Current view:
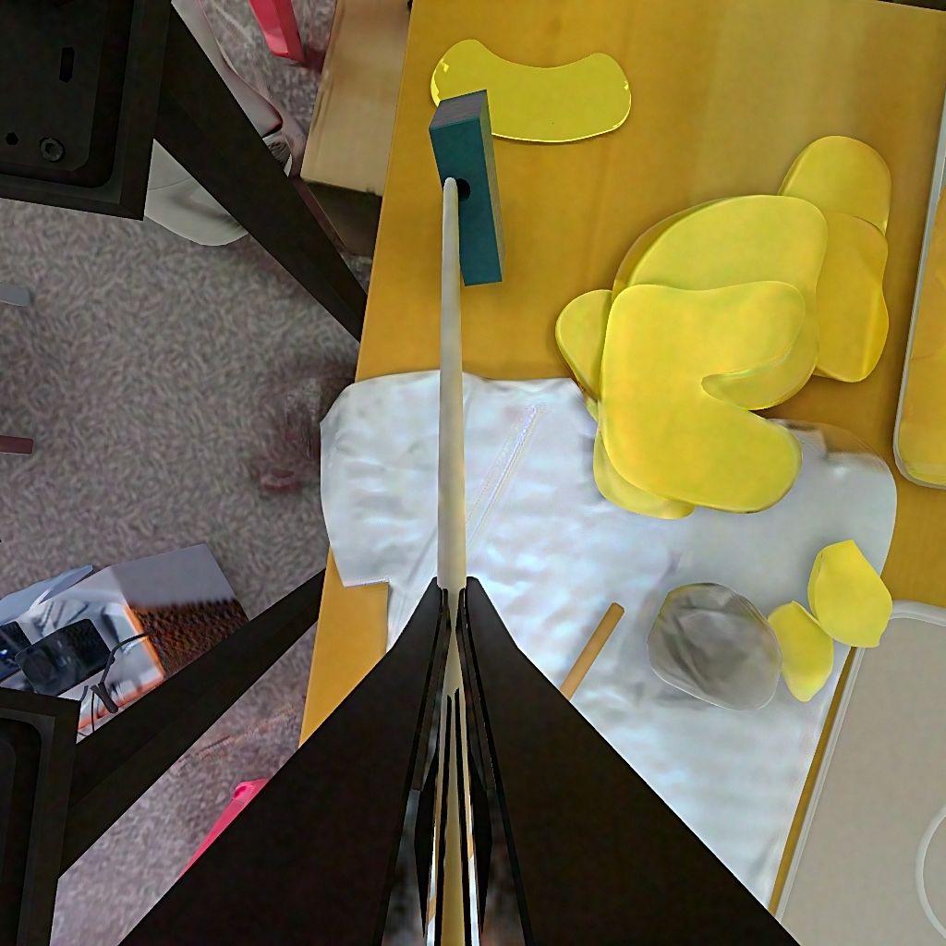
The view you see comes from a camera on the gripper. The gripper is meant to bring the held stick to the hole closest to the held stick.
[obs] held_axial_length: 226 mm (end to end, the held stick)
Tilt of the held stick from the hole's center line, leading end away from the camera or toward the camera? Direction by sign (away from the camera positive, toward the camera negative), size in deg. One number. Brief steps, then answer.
If it were straight, the held stick would be seen about 23° from end-on
It's seen about 35° from end-on
Its rear end leans 35 - 23 = 12° away from the camera, so its leading end points toward the camera
Final answer: -12
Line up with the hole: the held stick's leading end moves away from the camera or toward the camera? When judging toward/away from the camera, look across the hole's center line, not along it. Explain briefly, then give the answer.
Leading end at (450, 181), hole at (460, 190)
Gap along the axis ≈ 6.4 mm
Pushed straight in, it lands at (452, 173)
Its miss has a component of 12.4 px toward the camera
Scale that way ≈ 3.07 px/mm
Offset = 12.4 / 3.07 = 4.0 mm
Final answer: away
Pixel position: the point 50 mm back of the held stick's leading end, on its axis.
(450, 296)
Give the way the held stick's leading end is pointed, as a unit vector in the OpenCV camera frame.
[-0.02, -0.96, 0.27]
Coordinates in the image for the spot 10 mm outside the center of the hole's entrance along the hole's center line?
(457, 203)
